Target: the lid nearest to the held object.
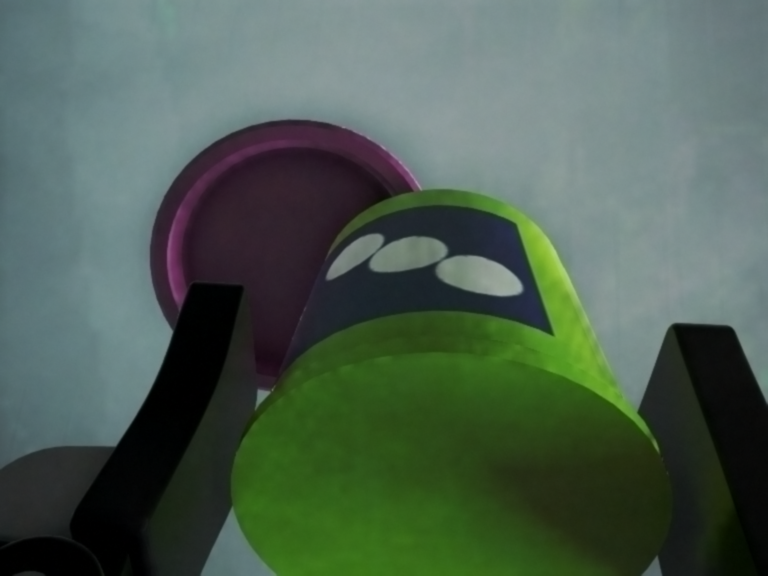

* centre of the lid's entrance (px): (291, 265)
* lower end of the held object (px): (441, 286)
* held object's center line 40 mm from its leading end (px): (431, 473)
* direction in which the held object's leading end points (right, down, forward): [0.09, -0.54, 0.83]
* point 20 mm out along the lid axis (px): (265, 291)
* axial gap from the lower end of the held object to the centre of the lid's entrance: 8.8 mm
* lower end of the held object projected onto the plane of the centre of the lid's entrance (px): (441, 274)
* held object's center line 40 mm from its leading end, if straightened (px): (437, 368)

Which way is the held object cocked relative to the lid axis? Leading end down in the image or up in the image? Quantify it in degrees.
up, 20°

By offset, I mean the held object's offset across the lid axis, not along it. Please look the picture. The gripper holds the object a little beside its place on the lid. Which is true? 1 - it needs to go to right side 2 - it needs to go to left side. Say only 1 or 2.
2

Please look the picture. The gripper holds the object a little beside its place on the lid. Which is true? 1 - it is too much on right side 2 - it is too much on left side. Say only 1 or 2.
1

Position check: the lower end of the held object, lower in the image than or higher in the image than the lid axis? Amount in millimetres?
lower, 1.2 mm

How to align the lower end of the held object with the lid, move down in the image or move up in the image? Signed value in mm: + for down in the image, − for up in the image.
-1.2

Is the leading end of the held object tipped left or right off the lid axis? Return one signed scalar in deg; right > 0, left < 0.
1

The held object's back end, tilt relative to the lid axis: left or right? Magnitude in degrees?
left, 1°
